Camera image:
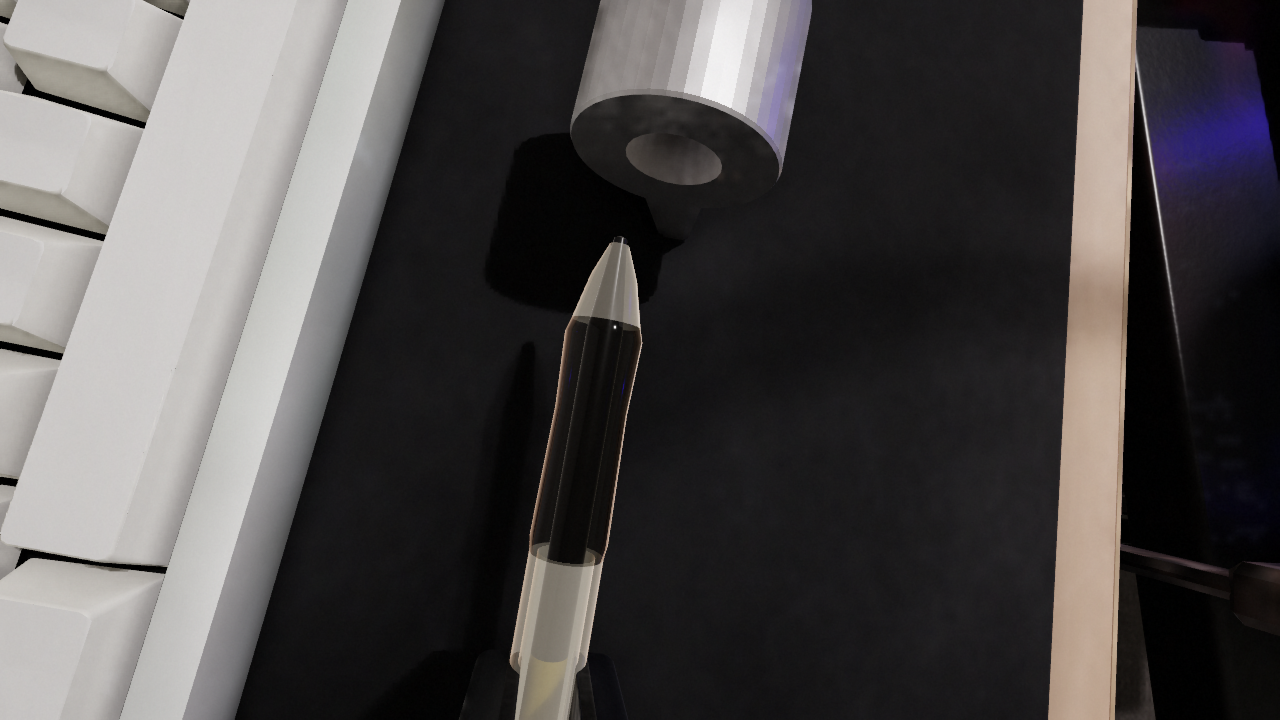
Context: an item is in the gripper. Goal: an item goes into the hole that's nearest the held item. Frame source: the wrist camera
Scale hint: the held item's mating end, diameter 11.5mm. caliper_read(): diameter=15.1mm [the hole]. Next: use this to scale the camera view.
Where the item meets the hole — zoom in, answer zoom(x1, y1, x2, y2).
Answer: zoom(380, 30, 870, 520)
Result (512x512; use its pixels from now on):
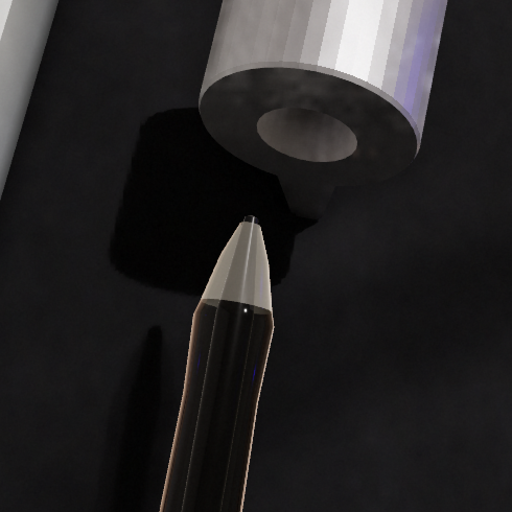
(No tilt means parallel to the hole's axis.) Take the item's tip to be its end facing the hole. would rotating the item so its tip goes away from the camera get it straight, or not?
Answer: yes
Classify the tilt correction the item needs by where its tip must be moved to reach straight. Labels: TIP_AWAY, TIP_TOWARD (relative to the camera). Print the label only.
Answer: TIP_AWAY
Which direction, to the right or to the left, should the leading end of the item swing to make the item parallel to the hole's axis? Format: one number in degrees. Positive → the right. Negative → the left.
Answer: 3
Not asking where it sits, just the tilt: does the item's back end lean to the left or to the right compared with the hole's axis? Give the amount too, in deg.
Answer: 3 degrees right
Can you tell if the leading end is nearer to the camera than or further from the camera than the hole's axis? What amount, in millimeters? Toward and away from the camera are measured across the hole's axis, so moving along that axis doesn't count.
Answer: 0.6 mm nearer
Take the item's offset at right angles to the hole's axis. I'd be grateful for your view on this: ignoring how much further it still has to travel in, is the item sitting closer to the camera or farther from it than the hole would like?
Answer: closer
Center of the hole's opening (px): (306, 137)
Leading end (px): (252, 215)
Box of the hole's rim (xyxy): [256, 107, 357, 162]
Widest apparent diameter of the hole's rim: 102 px
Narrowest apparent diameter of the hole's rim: 51 px
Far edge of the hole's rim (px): (300, 159)
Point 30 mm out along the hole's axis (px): (264, 331)
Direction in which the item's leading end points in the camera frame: [0.16, -0.98, 0.08]
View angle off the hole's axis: 63 degrees
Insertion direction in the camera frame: [0.21, -0.97, 0.12]
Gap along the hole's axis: 13.9 mm
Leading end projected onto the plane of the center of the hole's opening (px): (272, 126)
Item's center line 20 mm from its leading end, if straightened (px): (221, 349)
